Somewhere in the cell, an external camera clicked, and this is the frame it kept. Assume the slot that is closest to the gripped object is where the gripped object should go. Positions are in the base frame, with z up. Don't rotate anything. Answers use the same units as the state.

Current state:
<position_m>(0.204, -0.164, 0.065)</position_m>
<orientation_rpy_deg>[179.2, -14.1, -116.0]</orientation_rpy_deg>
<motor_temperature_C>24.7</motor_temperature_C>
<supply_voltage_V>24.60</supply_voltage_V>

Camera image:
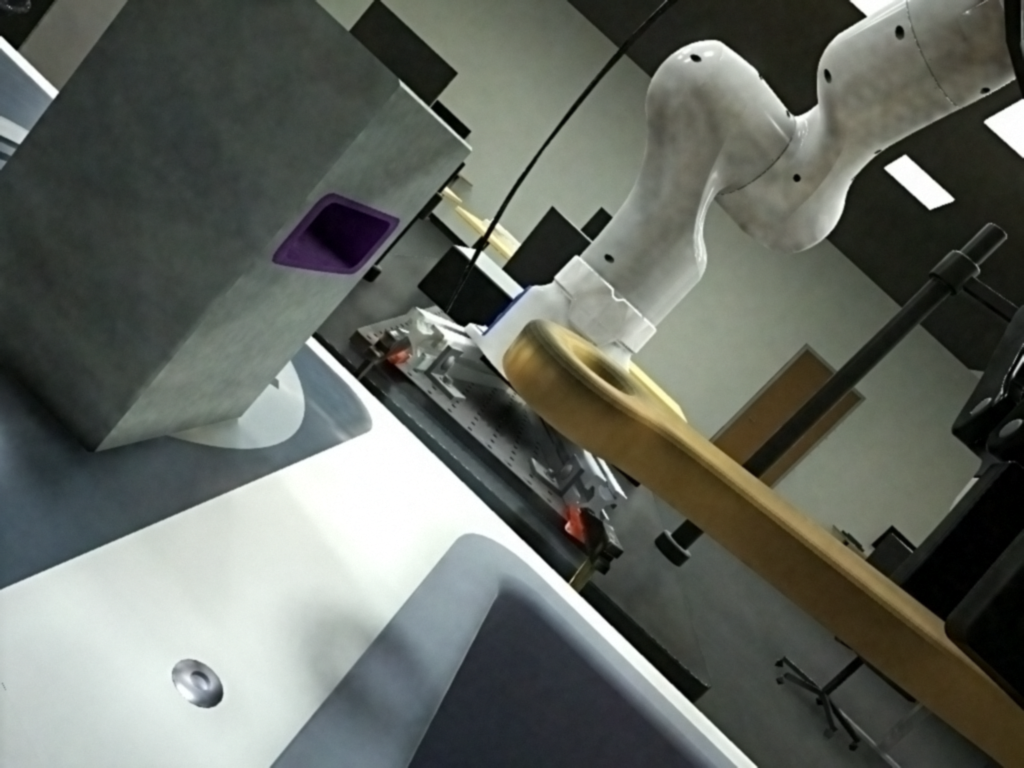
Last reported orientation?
[179.2, -14.1, -116.0]
